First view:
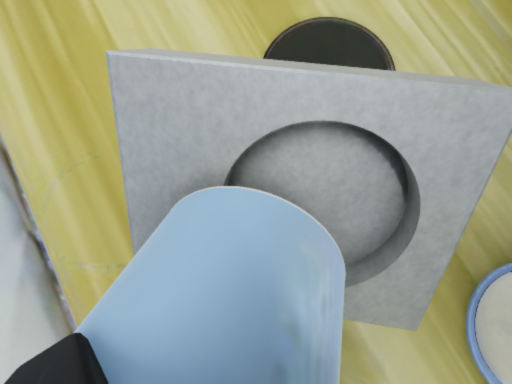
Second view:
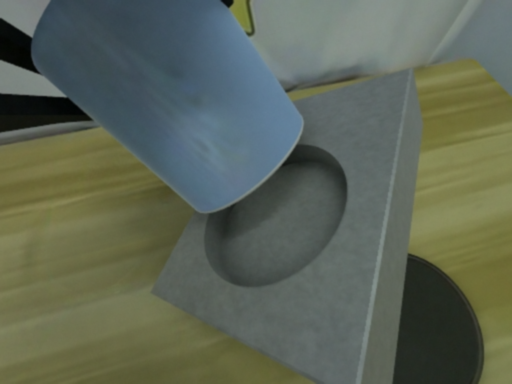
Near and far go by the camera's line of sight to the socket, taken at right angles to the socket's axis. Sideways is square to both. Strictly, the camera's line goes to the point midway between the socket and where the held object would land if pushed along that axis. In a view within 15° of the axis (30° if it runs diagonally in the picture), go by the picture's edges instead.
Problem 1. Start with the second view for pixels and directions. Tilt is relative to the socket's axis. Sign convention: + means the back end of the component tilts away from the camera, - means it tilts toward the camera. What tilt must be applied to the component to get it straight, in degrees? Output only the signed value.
-12
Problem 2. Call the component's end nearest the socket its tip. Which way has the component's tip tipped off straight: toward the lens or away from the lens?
Toward the lens, by 12°.
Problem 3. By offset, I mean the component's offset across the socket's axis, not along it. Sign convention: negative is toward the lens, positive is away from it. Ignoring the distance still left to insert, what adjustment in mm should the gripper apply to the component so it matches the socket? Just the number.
-32.3
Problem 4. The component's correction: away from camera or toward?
Toward the camera.
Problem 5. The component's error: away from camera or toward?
Away from the camera.
